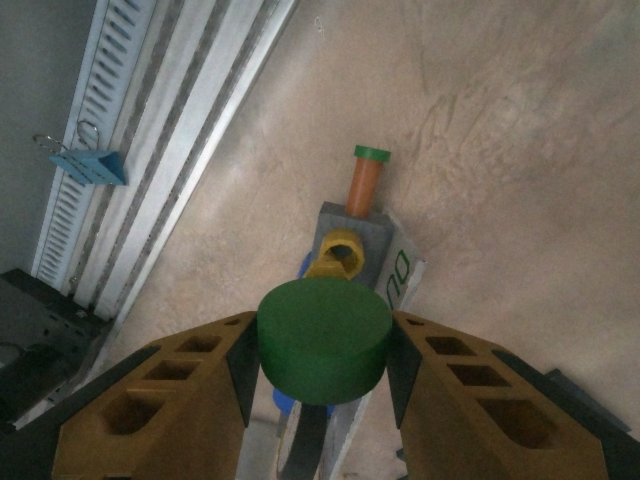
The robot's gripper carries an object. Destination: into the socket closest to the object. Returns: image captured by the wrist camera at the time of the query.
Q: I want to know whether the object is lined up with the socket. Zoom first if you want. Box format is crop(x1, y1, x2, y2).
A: crop(270, 210, 380, 320)
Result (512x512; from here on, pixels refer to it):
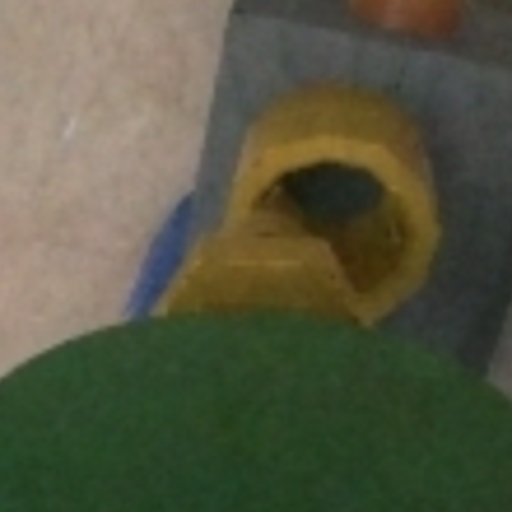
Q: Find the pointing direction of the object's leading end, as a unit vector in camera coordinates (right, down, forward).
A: [0.05, -0.29, 0.95]
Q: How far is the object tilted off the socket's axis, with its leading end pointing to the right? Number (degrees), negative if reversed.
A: -3.3
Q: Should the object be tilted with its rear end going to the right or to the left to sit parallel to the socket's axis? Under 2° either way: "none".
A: Left
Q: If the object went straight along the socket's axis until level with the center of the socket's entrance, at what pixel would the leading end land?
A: [266, 244]
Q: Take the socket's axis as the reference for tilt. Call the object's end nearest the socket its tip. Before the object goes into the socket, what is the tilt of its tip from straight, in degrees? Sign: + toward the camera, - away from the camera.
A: -5.2°
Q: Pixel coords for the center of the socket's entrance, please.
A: [329, 235]
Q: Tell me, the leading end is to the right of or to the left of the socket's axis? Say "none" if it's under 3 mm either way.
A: Left
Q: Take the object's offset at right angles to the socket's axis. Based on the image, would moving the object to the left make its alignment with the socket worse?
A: Yes
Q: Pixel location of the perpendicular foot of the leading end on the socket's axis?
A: [328, 248]
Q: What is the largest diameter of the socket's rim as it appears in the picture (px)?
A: 160
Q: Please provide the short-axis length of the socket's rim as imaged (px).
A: 141
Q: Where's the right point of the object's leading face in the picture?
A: [317, 263]
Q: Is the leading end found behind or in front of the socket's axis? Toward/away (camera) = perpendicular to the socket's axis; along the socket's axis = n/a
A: Behind
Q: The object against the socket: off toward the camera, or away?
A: away
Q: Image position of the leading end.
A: [264, 257]
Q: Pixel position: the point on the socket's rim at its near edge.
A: [339, 162]
